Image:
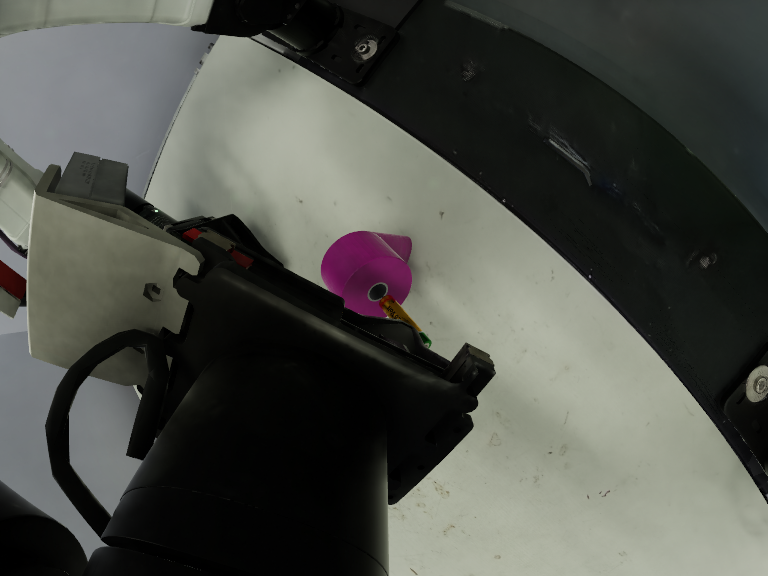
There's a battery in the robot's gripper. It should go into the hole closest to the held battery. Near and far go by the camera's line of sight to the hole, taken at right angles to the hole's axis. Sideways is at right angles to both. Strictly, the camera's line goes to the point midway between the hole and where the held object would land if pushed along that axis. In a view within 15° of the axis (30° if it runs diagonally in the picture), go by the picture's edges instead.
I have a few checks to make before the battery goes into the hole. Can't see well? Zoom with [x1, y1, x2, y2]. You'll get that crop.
[340, 240, 440, 340]
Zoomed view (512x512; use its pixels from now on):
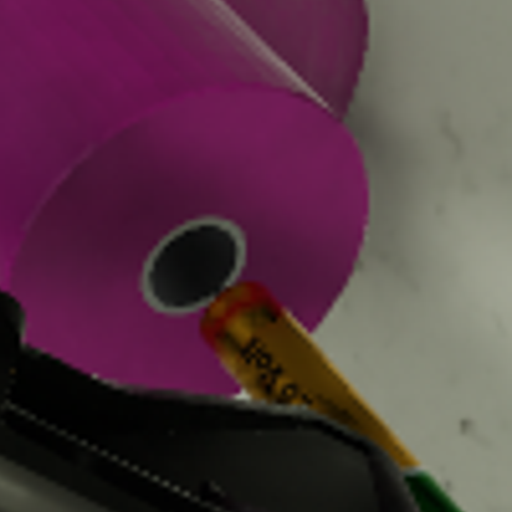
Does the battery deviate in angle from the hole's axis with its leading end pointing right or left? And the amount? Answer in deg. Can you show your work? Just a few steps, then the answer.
Leading end at (233, 311)
10 mm back along its center line: (276, 362)
If it were straight, that would be at (273, 361)
The difference has a component of 1.5 px right
At about 8.47 px/mm, that's 1.5 / 8.47 = 0.2 mm
Its back end leans asin(0.2 / 10) = 1° that way, so its leading end points left
=> Left, 1 deg
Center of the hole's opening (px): (194, 266)
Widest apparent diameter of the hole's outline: 98 px
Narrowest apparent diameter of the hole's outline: 68 px
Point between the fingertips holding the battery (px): (251, 427)
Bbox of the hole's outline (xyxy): [149, 225, 237, 306]
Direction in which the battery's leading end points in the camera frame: [-0.50, -0.58, 0.64]
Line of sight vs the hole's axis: 46 deg
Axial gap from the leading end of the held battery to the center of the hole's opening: 10.2 mm
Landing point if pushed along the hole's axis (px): (195, 264)
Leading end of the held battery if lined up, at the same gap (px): (232, 314)
